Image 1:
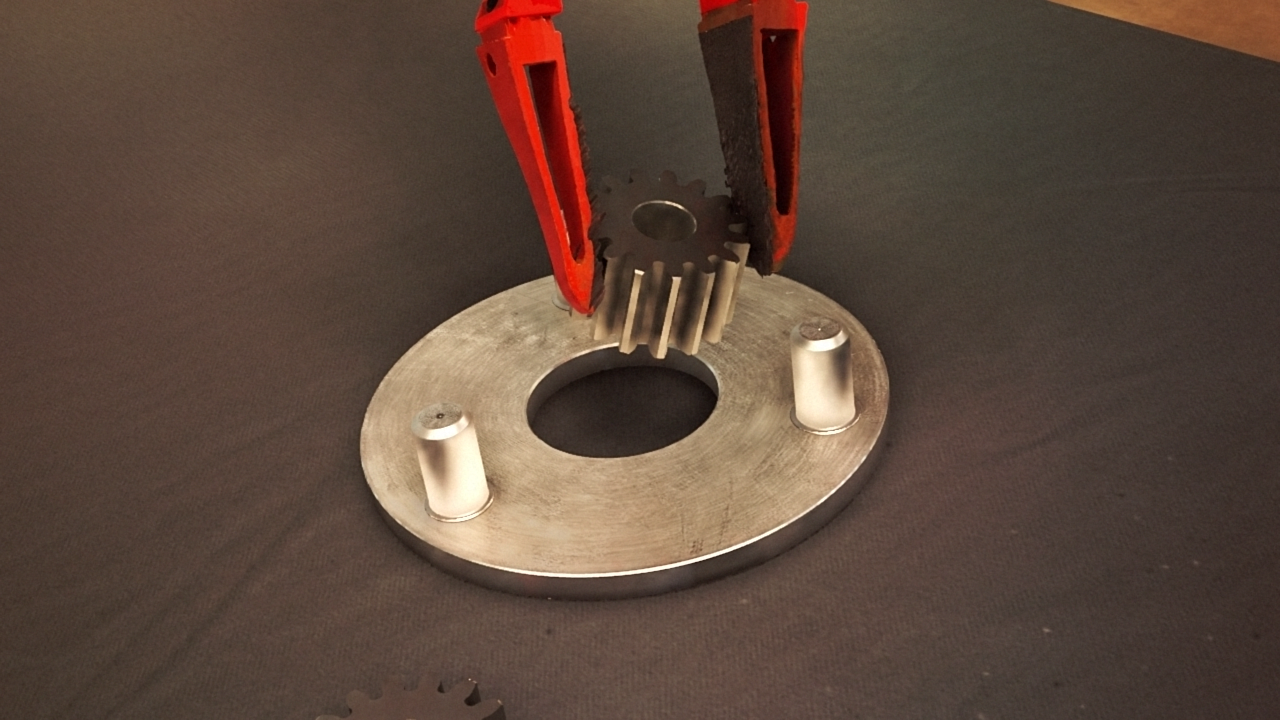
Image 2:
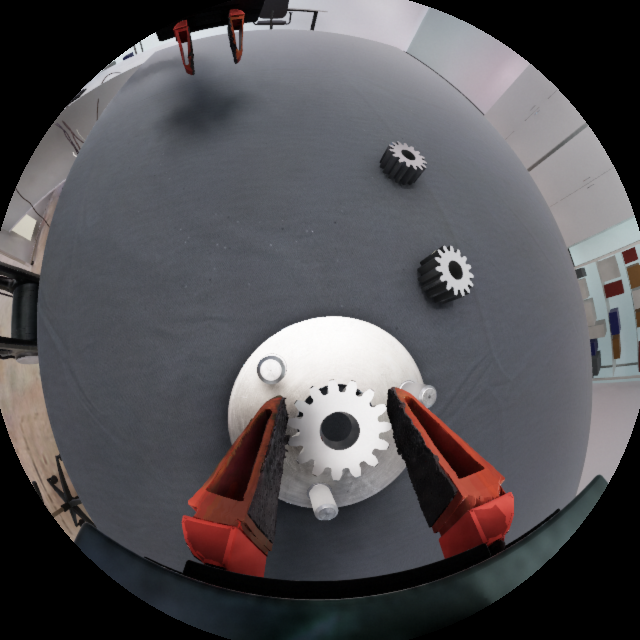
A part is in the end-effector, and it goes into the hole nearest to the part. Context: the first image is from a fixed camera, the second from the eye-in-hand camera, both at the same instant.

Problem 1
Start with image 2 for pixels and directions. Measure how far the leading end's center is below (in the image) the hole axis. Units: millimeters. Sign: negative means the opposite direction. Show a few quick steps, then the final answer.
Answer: Leading end at (336, 426), hole at (337, 423)
Gap along the axis ≈ 30.2 mm
Pushed straight in, it lands at (324, 413)
Its miss has a component of 10.5 px up in the image
Scale that way ≈ 1.49 px/mm
Offset = 10.5 / 1.49 = 7.0 mm
Answer: -7.0
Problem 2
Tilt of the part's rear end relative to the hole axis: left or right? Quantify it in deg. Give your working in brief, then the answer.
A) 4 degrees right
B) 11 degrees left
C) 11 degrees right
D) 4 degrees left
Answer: Leading end at (336, 426)
20 mm back along its center line: (339, 429)
If it were straight, that would be at (348, 440)
The difference has a component of 8.7 px left
At about 2.33 px/mm, that's 8.7 / 2.33 = 3.7 mm
Its rear end leans asin(3.7 / 20) = 11° that way, so its leading end points right
Answer: B
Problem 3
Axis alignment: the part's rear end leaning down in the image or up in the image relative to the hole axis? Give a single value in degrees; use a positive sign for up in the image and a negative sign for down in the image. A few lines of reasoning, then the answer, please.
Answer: Leading end at (336, 426)
20 mm back along its center line: (339, 429)
If it were straight, that would be at (348, 440)
The difference has a component of 10.2 px up in the image
At about 2.18 px/mm, that's 10.2 / 2.18 = 4.7 mm
Its rear end leans asin(4.7 / 20) = 14° that way, so its leading end points down in the image
Answer: 14
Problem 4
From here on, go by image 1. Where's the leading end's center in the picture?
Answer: (647, 301)
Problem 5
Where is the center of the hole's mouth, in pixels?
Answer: (621, 397)
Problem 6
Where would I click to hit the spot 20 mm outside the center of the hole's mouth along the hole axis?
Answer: (611, 333)
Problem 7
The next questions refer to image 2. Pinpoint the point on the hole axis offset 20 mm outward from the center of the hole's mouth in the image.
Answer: (346, 432)
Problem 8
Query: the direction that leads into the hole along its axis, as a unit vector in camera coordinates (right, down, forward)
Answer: [-0.17, 0.16, 0.97]
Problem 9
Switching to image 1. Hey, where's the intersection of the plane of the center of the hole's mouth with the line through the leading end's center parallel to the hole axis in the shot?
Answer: (661, 400)
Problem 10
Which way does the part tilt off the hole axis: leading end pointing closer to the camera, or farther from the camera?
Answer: farther
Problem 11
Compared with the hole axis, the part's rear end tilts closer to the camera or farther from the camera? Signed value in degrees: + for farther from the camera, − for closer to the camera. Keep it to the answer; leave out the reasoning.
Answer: -9
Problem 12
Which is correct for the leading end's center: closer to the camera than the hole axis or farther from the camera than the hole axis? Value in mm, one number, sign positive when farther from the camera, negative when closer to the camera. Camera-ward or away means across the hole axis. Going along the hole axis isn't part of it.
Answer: -3.9
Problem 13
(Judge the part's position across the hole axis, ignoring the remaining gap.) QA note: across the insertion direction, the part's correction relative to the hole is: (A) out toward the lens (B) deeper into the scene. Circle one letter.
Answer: B
